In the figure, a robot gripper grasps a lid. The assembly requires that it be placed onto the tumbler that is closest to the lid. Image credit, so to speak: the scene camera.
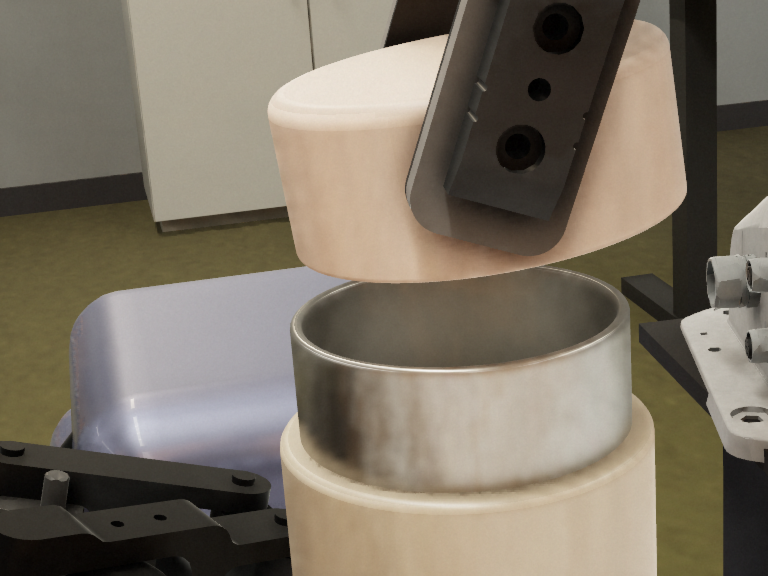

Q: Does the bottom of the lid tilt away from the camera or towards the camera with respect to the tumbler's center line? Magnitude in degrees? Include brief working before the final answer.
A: If it were straight, the lid would be seen about 75° from end-on
It's seen about 75° from end-on
Its tail end leans 75 - 75 = 0°
=> 0°
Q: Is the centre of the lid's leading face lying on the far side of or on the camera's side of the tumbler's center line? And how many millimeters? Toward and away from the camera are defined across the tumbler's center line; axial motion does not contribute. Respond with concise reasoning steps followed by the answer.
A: Bottom at (489, 216), tumbler at (458, 309)
Gap along the axis ≈ 15.6 mm
Pushed straight on, it lands at (493, 307)
Its miss has a component of 0.1 px towards the camera
Scale that way ≈ 1.9 px/mm
Offset = 0.1 / 1.9 = 0.1 mm
=> camera's side, 0.1 mm
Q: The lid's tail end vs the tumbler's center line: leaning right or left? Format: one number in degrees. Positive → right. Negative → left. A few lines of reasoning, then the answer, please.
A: Bottom at (489, 216)
10 mm back along its center line: (479, 157)
If it were straight, that would be at (486, 156)
The difference has a component of 6.8 px left
At about 6.23 px/mm, that's 6.8 / 6.23 = 1.1 mm
Its tail end leans asin(1.1 / 10) = 6° that way, so its bottom points right
=> -6
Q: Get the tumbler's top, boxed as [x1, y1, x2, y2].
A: [289, 260, 629, 369]
